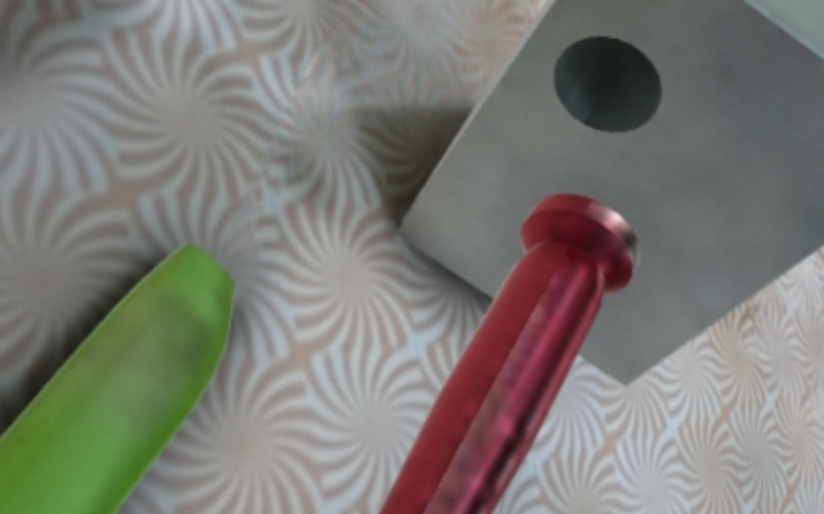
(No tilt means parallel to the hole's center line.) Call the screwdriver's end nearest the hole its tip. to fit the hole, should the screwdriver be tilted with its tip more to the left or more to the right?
left
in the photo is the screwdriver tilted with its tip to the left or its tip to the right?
right
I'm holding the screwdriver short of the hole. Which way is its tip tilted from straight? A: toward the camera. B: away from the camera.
A
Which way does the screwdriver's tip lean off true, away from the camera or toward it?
Toward
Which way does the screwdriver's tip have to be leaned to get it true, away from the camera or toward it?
Away
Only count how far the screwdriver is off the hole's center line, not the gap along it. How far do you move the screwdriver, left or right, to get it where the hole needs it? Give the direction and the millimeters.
5 mm left
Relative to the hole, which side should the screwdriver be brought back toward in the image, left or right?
Left
